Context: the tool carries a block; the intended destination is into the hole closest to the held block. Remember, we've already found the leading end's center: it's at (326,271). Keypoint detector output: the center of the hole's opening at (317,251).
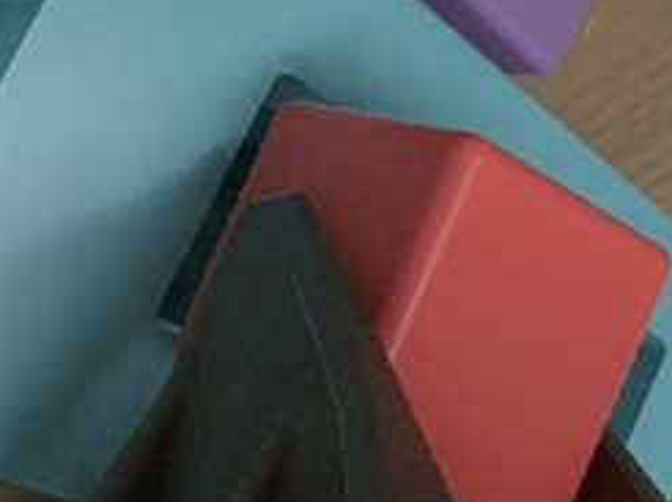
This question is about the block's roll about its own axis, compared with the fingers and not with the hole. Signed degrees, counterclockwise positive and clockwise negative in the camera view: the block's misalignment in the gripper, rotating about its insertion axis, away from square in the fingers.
2°

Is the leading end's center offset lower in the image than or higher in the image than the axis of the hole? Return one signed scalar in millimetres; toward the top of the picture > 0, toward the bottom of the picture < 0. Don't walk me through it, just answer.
-2.5

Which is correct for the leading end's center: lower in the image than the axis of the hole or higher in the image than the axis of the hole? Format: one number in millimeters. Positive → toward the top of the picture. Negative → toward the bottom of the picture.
-2.5

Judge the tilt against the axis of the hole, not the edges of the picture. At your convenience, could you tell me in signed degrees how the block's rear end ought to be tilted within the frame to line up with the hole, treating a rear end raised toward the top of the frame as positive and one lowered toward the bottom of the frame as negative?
+3°

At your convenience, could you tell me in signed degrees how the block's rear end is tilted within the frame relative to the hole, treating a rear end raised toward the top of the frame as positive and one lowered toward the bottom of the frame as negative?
-3°

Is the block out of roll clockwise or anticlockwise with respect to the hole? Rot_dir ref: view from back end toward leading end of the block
anticlockwise

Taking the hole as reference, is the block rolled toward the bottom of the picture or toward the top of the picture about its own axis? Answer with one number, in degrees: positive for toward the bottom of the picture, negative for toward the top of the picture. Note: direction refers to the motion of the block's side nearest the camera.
5

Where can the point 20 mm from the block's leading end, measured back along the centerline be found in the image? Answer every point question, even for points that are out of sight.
(407,308)

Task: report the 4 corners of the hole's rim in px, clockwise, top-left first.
(280,66), (456,192), (350,415), (150,322)

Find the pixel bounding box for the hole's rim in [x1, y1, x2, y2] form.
[150, 66, 456, 415]

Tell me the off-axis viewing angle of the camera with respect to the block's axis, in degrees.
37°

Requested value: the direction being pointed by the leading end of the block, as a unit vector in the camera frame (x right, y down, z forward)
[-0.49, -0.19, 0.85]

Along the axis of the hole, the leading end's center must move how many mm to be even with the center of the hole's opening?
3.8 mm

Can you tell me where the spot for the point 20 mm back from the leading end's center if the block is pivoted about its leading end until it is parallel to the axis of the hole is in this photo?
(411,301)

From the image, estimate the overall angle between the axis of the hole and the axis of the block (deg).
3°
